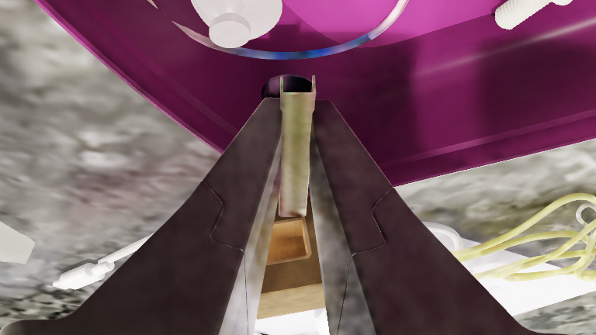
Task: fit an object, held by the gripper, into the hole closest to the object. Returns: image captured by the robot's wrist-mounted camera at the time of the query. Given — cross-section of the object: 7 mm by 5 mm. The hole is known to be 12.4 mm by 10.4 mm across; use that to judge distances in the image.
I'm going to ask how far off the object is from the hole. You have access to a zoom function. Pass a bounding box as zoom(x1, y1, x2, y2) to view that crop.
zoom(190, 130, 360, 300)
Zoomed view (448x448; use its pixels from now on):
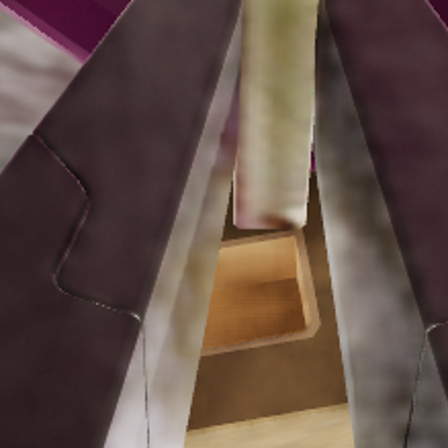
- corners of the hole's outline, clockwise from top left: [174, 256], [295, 235], [313, 330], [189, 351]
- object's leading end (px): [269, 206]

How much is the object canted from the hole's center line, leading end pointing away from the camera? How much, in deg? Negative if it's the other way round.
-4

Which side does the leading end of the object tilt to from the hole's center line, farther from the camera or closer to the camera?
closer
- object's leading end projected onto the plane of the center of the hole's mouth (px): [271, 238]
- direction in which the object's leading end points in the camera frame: [-0.03, 0.56, 0.83]
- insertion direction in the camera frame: [0.03, 0.49, 0.87]
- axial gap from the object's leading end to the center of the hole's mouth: 7.6 mm

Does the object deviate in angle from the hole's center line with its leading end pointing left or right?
left
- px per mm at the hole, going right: 10.0
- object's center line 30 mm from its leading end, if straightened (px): [257, 49]

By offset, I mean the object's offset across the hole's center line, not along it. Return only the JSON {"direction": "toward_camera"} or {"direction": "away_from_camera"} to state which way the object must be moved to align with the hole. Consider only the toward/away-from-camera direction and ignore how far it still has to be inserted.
{"direction": "toward_camera"}

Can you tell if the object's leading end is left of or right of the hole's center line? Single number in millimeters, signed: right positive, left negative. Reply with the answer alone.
3.4
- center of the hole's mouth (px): [242, 292]

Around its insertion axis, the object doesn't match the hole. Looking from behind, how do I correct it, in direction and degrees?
Counter-clockwise by 9°

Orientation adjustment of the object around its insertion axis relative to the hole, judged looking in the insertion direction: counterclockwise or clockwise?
counterclockwise
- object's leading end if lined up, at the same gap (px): [239, 261]
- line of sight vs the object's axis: 31 degrees
